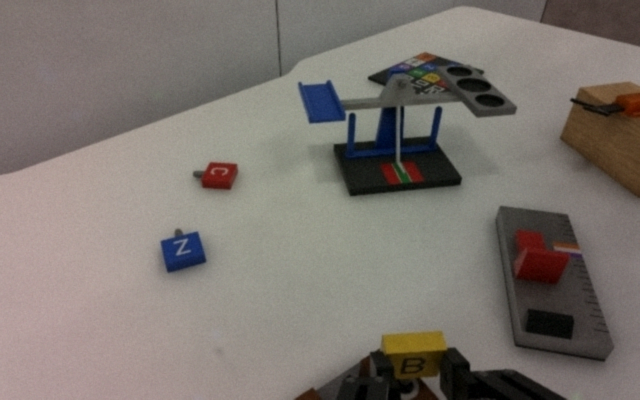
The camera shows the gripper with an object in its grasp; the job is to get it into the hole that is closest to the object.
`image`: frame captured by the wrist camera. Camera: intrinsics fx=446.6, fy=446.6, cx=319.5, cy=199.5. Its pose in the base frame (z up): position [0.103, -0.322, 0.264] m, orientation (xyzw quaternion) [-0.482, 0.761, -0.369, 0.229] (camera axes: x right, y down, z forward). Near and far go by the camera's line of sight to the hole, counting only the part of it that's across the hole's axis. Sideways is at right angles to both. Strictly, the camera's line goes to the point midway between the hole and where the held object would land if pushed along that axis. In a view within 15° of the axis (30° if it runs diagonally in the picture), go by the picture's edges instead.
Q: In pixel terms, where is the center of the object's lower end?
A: (404, 380)
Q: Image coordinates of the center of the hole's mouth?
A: (404, 385)
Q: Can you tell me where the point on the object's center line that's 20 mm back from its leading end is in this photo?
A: (409, 359)
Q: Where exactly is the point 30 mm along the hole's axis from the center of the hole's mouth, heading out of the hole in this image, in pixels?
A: (412, 349)
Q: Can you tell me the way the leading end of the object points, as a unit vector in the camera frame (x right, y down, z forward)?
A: [0.01, 0.74, 0.68]
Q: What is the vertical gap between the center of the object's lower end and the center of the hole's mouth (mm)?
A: 1.4
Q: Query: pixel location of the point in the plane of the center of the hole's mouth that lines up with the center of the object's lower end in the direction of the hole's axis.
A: (404, 381)
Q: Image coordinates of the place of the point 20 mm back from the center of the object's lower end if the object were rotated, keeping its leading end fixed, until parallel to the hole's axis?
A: (410, 356)
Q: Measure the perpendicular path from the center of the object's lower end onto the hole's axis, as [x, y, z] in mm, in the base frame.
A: [-1.5, 1.0, 0.0]
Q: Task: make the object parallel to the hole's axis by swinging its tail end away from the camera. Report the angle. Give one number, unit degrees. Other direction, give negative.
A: 4
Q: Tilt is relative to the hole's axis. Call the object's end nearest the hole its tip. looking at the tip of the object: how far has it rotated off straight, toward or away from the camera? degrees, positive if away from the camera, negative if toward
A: +4°
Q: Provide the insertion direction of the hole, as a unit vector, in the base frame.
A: [0.00, 0.00, -1.00]
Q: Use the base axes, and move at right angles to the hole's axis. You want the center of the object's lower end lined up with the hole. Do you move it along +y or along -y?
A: +y
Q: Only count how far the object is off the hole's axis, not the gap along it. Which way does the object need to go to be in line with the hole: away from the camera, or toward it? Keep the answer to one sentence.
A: It needs to go toward the camera.
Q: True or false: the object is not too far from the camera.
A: False
